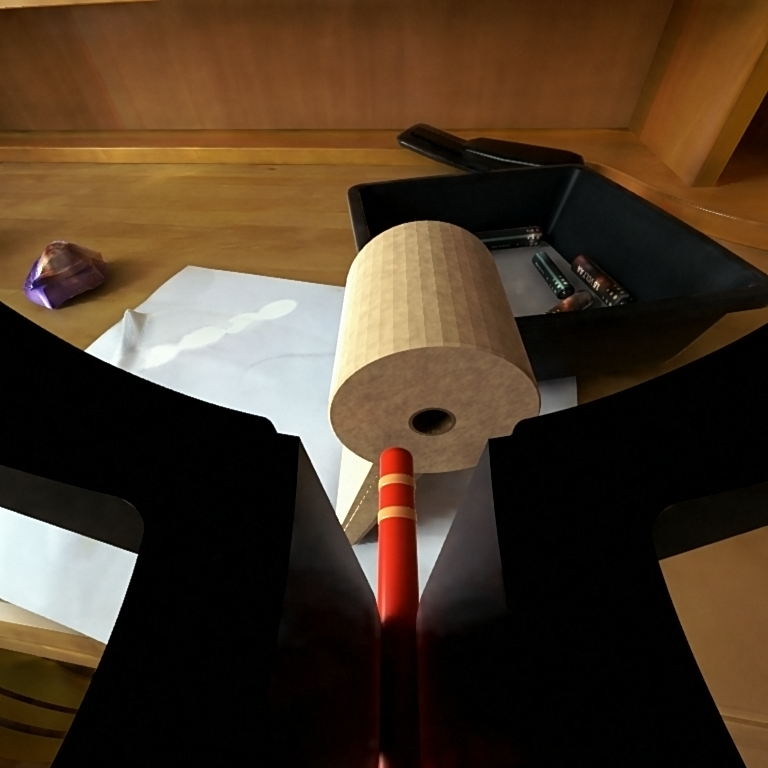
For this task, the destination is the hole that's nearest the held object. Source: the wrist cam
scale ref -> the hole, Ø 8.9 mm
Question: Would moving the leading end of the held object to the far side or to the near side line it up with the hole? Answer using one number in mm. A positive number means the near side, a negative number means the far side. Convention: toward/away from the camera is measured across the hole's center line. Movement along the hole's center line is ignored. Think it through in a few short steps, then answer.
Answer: Leading end at (396, 453), hole at (432, 422)
Gap along the axis ≈ 5.7 mm
Pushed straight in, it lands at (396, 431)
Its miss has a component of 8.2 px to the far side
Scale that way ≈ 2.58 px/mm
Offset = 8.2 / 2.58 = 3.2 mm
Answer: 3.2

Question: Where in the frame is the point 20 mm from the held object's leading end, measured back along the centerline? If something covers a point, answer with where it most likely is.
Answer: (397, 547)

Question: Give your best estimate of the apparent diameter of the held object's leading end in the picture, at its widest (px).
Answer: 33

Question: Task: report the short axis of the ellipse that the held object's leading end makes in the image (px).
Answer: 17

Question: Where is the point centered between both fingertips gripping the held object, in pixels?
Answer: (396, 650)

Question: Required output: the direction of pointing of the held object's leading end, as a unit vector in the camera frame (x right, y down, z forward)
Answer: [0.01, -0.75, 0.66]

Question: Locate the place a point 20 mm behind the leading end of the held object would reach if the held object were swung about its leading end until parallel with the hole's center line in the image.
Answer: (397, 546)
